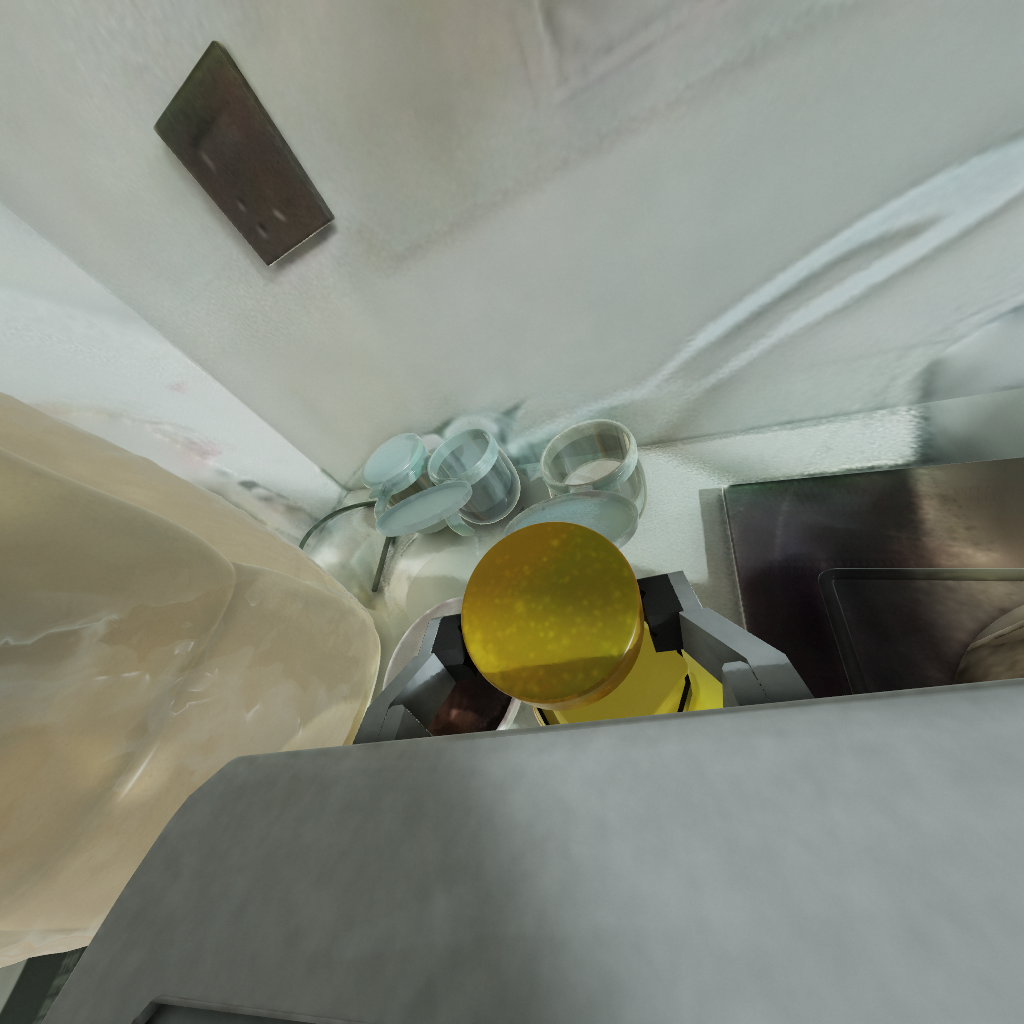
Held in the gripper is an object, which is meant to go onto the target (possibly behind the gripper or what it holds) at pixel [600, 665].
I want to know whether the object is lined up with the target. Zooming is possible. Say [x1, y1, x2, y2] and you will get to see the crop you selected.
[370, 440, 750, 820]
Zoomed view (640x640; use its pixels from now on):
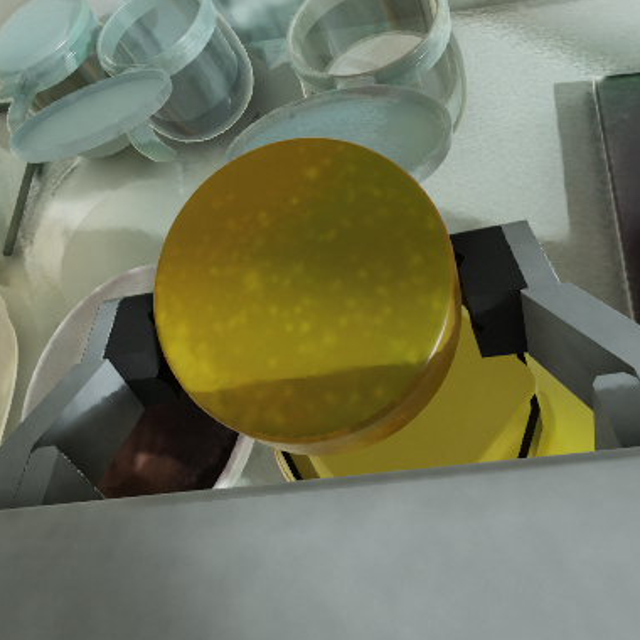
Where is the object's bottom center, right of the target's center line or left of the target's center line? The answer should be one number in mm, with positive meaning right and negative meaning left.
-12
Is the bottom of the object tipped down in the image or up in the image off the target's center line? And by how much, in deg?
4 degrees up
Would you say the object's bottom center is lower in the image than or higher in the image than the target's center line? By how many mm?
17 mm higher
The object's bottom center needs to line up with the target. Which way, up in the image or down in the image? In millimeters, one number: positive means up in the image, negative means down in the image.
-17
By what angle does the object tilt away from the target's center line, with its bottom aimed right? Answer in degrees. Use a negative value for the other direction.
-4
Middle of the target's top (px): (387, 380)
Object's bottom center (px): (314, 296)
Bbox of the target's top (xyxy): [255, 247, 547, 561]
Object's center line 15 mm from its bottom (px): (296, 274)
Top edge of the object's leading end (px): (301, 176)
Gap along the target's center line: 8 mm
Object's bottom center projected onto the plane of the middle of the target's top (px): (324, 308)
